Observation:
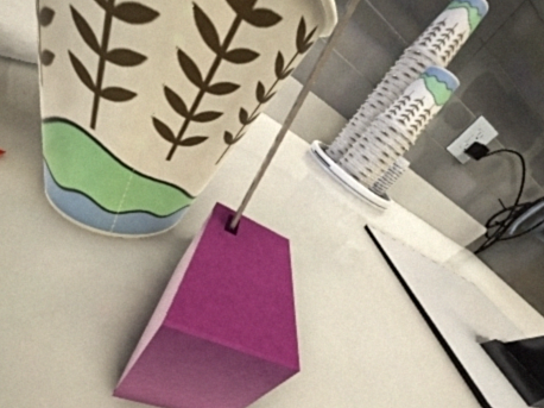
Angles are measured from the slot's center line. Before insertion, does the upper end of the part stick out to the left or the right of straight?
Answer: left
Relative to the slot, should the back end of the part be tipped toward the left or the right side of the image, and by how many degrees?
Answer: Toward the right side, 5 degrees
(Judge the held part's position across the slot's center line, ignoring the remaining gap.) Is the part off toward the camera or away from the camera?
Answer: toward the camera
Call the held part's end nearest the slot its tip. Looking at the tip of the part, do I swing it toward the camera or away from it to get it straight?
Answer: Toward
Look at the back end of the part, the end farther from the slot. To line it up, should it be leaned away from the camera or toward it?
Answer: Away
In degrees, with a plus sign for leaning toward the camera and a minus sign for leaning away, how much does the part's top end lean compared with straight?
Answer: +3°
